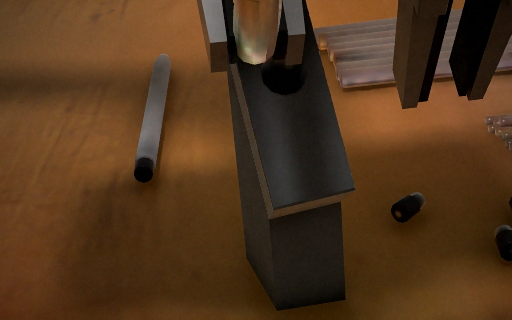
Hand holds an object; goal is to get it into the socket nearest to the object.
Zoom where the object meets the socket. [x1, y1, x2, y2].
[150, 0, 330, 180]
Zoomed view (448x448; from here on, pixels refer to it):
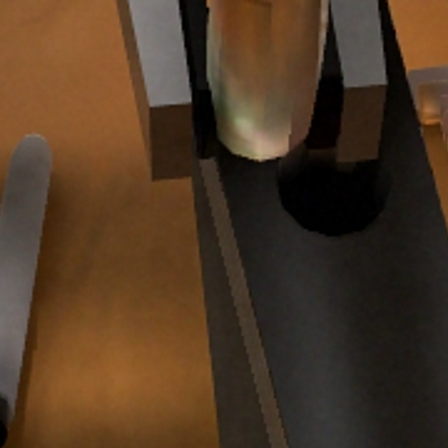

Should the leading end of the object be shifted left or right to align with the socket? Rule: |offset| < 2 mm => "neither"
Right

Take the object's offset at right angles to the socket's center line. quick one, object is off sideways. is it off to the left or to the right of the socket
to the left

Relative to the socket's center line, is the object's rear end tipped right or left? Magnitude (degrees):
Right, 1°

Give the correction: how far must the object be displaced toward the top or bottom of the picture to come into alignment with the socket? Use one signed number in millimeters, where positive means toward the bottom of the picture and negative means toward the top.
+1.3 mm

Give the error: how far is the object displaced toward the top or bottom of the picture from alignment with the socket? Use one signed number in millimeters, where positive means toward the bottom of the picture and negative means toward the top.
-1.3 mm

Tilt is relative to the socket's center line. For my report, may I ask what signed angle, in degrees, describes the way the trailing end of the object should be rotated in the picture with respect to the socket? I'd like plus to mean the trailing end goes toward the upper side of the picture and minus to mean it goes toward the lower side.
-7°
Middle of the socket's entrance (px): (333, 178)
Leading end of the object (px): (260, 115)
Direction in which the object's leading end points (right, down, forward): [-0.03, 0.25, 0.97]
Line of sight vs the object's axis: 22°
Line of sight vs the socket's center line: 13°

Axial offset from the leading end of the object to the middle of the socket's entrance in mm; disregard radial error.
Unclear when looking along the axis: about 4 to 31 mm. A side view would settle it.
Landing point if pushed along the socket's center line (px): (256, 166)
